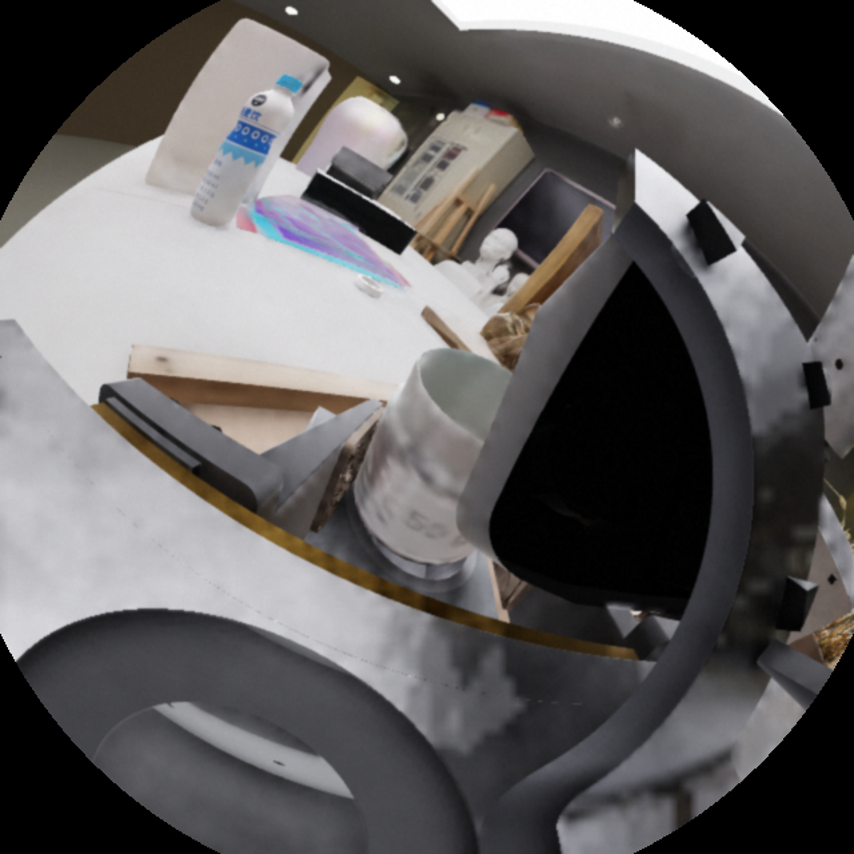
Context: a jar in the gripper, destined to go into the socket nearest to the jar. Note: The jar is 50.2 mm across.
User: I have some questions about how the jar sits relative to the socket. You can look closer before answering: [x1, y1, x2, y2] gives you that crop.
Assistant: [240, 320, 580, 660]
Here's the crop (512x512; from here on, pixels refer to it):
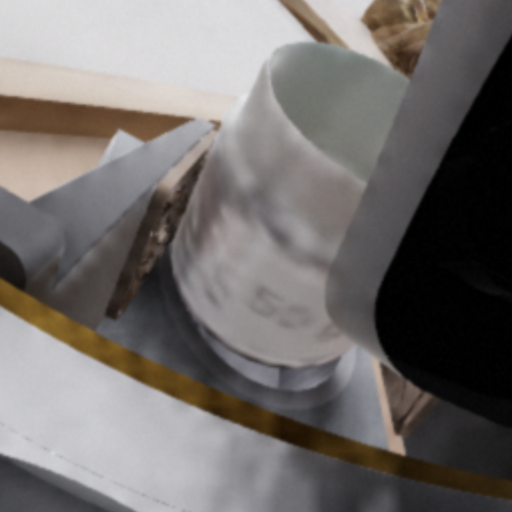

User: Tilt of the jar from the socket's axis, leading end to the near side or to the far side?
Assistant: Far side

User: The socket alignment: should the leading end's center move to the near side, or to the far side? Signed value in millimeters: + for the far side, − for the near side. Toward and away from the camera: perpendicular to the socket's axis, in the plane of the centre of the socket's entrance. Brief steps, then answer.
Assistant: Leading end at [273, 275], socket at [267, 296]
Gap along the axis ≈ 10.1 mm
Pushed straight in, it lands at [249, 296]
Its miss has a component of 13.5 px to the near side
Scale that way ≈ 2.53 px/mm
Offset = 13.5 / 2.53 = 5.3 mm
=> 5.3
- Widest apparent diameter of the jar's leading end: 210 px
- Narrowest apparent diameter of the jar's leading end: 158 px
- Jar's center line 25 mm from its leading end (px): [320, 208]
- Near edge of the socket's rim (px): [210, 346]
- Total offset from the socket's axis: 6.2 mm
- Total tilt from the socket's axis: 15°
